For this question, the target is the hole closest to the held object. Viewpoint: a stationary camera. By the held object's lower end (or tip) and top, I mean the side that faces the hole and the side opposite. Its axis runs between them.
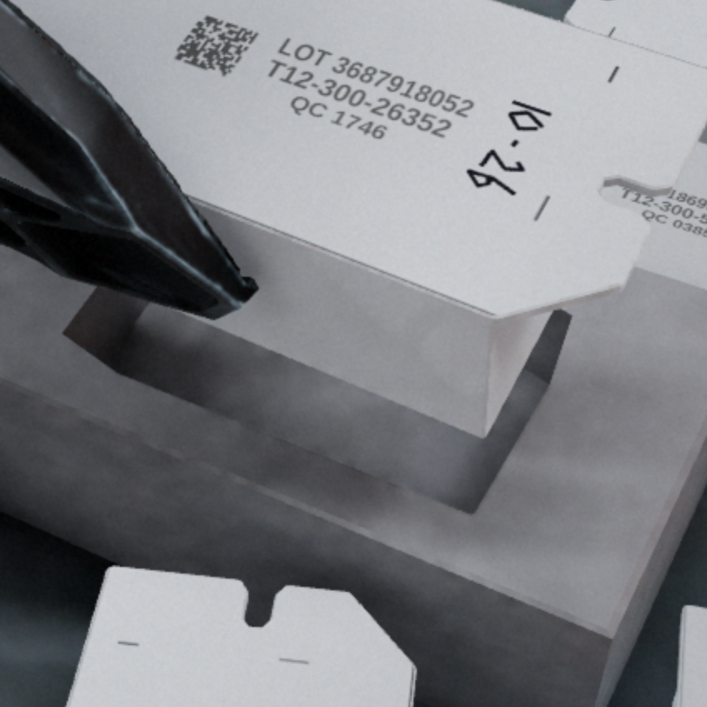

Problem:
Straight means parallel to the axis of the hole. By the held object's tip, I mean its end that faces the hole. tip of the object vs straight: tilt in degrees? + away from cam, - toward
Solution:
+13°
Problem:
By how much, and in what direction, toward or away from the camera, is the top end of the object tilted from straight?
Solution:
13° toward the camera
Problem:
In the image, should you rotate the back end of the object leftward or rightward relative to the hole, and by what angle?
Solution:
Rightward, 4°
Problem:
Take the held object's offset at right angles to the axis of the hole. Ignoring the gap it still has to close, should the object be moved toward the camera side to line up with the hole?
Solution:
No
